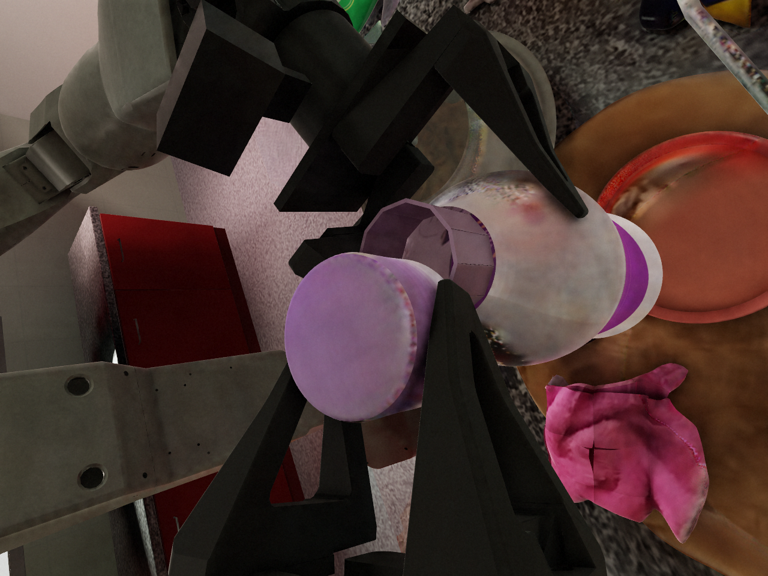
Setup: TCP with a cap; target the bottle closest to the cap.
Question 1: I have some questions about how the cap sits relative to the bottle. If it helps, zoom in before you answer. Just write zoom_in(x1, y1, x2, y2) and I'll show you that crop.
zoom_in(200, 166, 610, 576)
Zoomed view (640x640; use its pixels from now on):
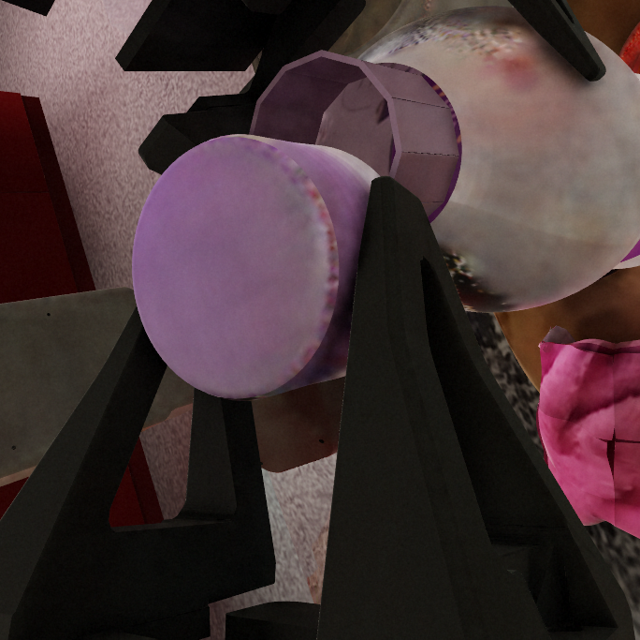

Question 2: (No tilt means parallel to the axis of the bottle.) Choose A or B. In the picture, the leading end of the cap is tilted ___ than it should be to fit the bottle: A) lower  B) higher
A

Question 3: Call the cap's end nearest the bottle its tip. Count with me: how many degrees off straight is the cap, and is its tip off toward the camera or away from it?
8.1 degrees, away from the camera.

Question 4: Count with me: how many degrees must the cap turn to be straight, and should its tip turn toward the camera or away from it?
8.1 degrees, toward the camera.

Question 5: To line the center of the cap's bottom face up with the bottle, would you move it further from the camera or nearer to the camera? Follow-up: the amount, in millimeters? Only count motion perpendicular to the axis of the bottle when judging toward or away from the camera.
further, 0.6 mm

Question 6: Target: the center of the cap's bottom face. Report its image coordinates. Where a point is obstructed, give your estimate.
(304, 261)

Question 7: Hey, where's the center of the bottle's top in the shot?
(316, 148)

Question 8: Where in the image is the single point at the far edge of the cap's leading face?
(213, 258)

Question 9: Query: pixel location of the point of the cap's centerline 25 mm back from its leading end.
(232, 265)

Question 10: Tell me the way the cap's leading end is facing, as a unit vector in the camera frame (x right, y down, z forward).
[0.54, 0.06, 0.84]

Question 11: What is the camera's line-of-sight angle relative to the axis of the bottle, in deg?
38.0 degrees

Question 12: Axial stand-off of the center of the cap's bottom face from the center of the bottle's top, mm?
6.2 mm

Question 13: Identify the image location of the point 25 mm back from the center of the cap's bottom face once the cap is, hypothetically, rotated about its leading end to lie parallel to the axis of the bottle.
(218, 273)

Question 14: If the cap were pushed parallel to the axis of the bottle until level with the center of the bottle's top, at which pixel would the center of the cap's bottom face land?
(322, 258)
